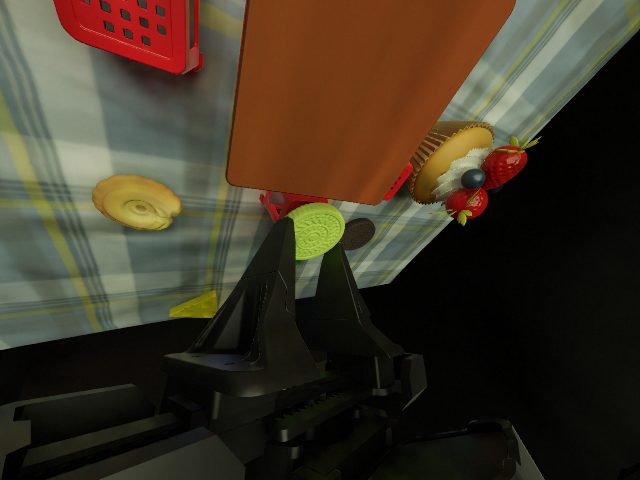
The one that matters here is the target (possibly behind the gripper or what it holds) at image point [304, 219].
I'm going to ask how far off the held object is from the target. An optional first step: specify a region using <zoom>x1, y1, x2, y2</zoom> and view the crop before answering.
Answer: <zoom>250, 160, 370, 280</zoom>
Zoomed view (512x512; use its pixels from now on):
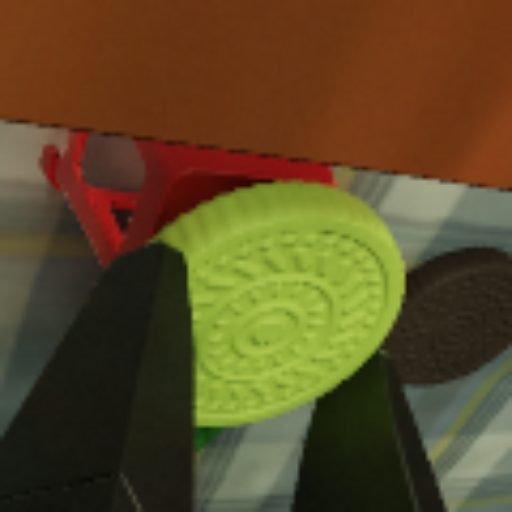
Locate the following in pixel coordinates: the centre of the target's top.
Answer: x=232, y=251
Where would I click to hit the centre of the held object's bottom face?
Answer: x=252, y=297
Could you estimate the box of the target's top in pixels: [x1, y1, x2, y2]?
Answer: [118, 164, 349, 320]
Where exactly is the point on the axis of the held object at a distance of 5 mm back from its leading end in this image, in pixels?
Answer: x=263, y=321
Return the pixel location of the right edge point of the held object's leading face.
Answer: x=388, y=236
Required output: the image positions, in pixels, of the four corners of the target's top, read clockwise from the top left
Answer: x=174, y=164, x=349, y=187, x=278, y=320, x=118, y=314
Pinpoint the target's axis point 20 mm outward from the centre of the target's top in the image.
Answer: x=274, y=346
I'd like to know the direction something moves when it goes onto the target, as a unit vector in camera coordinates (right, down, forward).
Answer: [-0.34, -0.72, 0.60]
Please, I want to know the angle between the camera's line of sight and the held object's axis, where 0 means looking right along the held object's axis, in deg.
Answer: 50°
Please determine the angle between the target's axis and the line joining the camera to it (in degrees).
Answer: 46°
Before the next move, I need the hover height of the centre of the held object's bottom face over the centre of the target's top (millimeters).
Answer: 8.4 mm
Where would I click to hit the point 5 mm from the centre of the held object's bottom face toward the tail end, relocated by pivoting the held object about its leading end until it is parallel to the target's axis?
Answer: x=262, y=321
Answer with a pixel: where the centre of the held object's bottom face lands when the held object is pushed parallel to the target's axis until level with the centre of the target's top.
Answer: x=235, y=259
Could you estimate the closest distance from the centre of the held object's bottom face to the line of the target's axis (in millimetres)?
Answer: 1.8 mm
